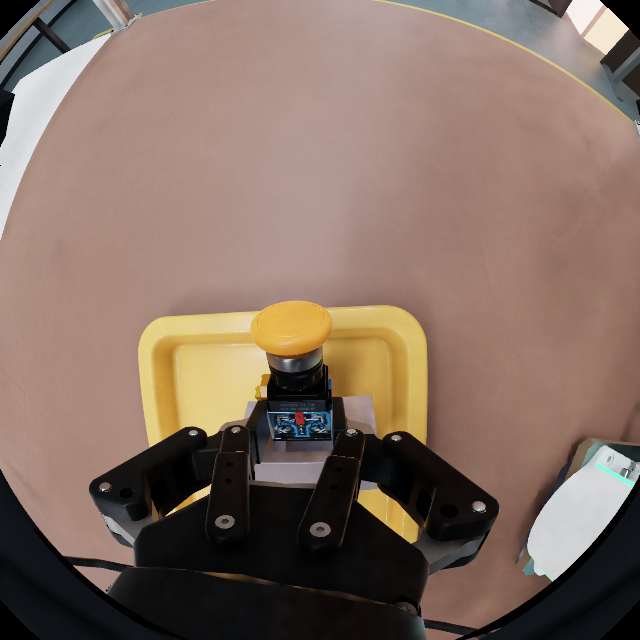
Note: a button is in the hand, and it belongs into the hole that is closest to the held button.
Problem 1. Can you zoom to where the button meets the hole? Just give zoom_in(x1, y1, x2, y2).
zoom_in(210, 310, 440, 540)
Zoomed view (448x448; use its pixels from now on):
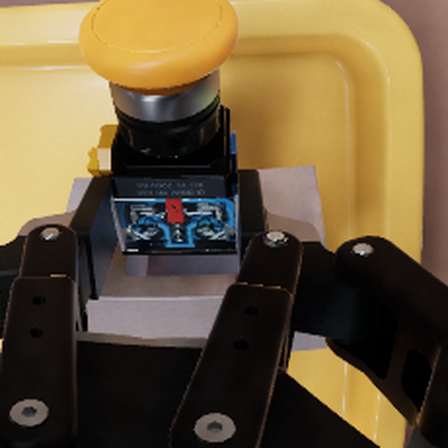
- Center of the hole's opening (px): (184, 238)
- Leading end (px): (183, 220)
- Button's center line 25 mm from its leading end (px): (175, 168)
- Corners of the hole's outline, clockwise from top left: (135, 206), (240, 201), (241, 273), (124, 276)
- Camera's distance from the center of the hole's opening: 20.2 cm
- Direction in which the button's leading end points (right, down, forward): [0.05, 0.85, 0.52]
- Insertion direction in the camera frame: [0.11, 0.84, 0.53]
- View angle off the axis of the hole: 37°
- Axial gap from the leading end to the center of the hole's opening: 16 mm
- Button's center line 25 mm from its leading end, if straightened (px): (169, 169)
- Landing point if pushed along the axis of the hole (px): (190, 248)

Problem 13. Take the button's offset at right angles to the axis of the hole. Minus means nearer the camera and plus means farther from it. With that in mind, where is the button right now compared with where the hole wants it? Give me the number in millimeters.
-5 mm

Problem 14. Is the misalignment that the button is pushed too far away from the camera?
No

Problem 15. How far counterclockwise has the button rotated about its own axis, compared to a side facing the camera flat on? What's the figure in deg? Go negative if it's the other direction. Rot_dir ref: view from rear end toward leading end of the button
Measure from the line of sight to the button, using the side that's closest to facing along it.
-9

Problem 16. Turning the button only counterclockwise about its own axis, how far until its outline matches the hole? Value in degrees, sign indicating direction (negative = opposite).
-1

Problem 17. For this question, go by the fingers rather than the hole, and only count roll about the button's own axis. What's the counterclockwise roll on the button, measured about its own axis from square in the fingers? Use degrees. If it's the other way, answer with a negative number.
1
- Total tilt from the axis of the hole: 4°
